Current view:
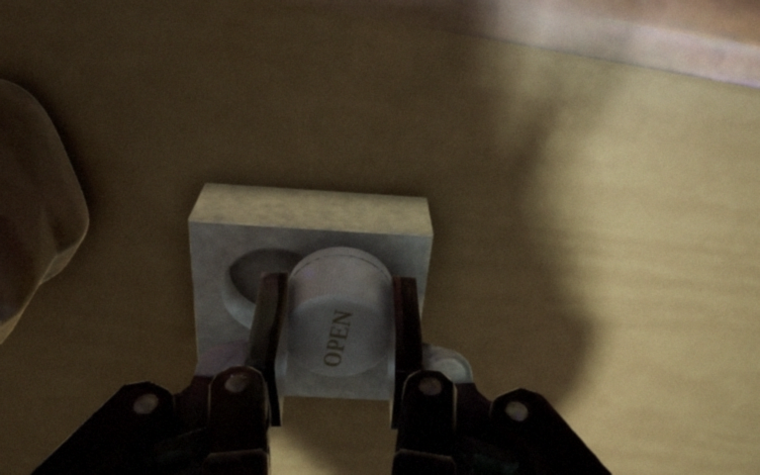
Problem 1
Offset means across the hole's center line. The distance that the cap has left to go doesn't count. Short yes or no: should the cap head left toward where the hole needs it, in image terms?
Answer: Yes
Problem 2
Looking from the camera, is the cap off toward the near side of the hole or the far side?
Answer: Near side
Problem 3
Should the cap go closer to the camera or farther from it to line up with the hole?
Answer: Farther
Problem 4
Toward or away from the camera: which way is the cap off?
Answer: Toward the camera
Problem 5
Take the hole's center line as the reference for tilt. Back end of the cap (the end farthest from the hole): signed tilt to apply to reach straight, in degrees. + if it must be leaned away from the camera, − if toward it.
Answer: -4°
